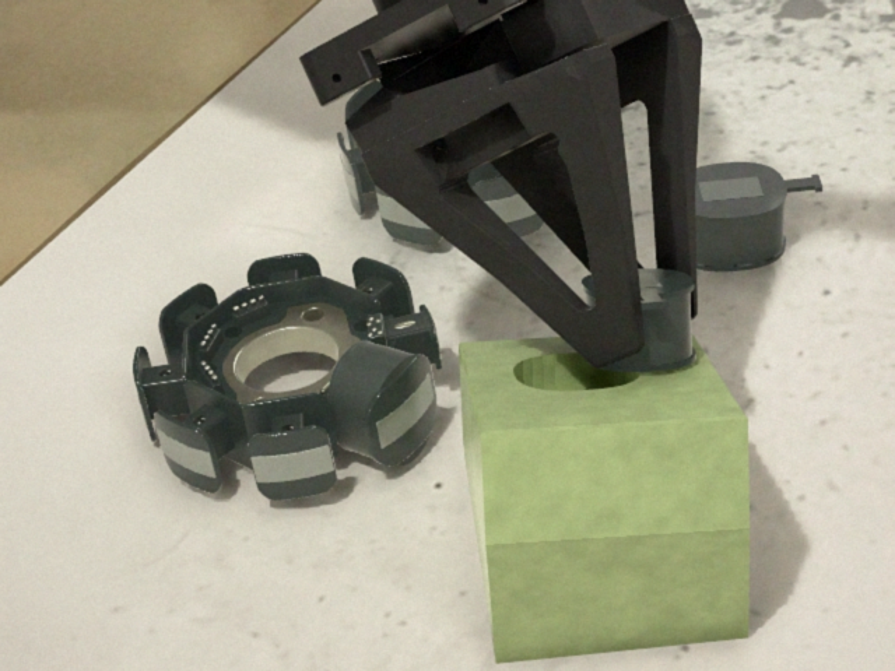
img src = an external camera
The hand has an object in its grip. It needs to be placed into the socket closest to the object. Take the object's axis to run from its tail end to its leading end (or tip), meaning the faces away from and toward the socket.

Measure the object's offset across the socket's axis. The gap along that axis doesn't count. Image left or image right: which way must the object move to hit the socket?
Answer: Image left
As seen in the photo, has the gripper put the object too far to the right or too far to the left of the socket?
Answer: It has put it too far to the right.
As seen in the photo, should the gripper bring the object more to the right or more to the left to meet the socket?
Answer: It should bring it more to the left.
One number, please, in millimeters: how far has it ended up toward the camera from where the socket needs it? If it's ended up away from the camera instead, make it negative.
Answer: -10.0 mm
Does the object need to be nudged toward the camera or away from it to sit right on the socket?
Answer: Toward it
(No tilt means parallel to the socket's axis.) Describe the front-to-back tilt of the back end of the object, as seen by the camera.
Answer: Leaning away from the camera
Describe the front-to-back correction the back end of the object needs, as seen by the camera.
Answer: Leaning toward the camera
